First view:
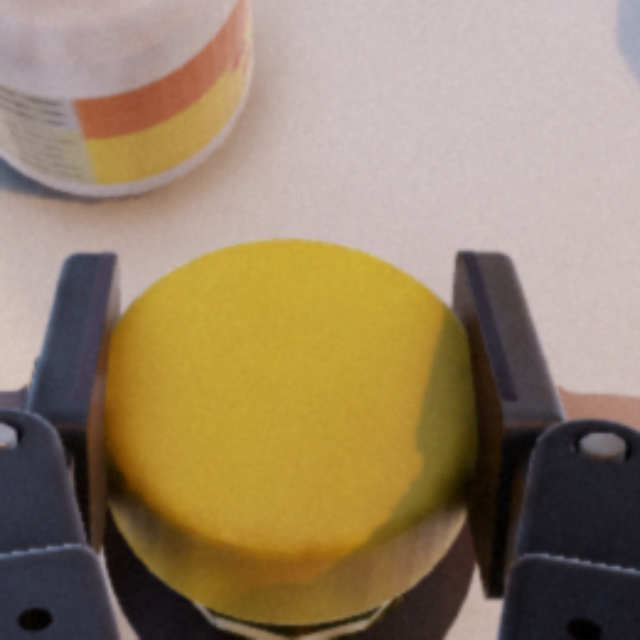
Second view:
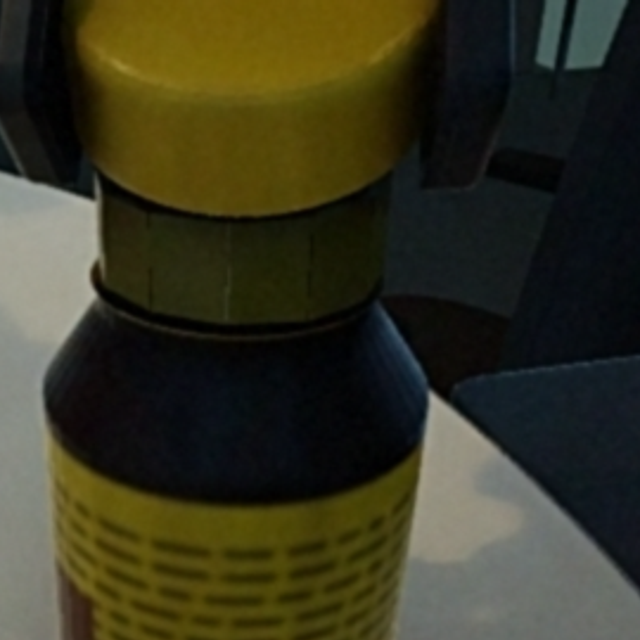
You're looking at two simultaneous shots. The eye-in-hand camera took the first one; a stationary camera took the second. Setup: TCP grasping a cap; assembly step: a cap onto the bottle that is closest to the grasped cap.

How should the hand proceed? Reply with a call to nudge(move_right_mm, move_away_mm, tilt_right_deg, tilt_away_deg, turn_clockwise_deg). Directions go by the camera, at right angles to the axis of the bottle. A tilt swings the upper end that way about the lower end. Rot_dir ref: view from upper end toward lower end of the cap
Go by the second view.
nudge(-0.7, 0.4, 2, 23, 0)
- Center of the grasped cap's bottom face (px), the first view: (286, 463)
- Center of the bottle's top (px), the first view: (291, 479)
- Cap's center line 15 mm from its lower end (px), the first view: (290, 383)
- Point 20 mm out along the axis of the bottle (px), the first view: (294, 445)
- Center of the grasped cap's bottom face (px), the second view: (248, 101)
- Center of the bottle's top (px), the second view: (240, 168)
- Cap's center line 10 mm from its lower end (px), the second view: (247, 26)
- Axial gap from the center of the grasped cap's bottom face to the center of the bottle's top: 8 mm
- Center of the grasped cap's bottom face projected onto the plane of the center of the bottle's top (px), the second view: (245, 169)
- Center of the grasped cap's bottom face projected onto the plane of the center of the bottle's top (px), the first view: (286, 476)
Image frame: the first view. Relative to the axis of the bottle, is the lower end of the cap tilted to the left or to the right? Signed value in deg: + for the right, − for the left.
-1
